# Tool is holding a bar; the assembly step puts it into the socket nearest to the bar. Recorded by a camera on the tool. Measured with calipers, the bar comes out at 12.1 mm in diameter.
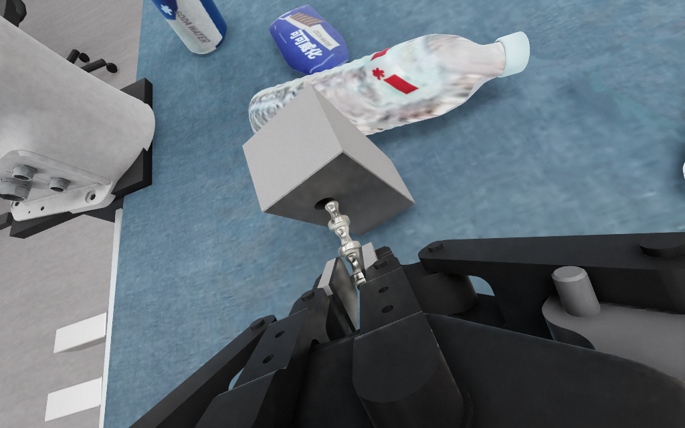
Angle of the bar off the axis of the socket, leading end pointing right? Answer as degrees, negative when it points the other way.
0

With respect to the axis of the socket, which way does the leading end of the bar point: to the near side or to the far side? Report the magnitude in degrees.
0°

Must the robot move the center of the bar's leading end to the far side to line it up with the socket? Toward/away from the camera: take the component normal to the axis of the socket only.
Yes

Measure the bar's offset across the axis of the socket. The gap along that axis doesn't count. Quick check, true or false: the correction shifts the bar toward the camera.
False

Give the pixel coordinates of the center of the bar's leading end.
[330, 203]

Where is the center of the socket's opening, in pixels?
[324, 203]

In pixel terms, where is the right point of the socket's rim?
[335, 199]

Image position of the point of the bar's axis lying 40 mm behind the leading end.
[357, 267]

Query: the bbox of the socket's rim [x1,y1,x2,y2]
[314, 197, 335, 209]

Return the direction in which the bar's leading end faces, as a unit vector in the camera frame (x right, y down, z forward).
[-0.36, -0.84, 0.40]

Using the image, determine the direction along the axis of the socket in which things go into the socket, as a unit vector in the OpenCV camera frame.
[-0.37, -0.84, 0.39]

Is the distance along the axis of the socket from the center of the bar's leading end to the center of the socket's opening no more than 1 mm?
No

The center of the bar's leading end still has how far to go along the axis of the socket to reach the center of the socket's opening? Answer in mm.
3.0 mm

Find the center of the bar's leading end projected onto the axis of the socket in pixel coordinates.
[326, 208]

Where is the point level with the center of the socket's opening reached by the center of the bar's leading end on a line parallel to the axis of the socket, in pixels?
[328, 198]

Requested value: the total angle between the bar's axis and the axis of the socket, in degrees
1°
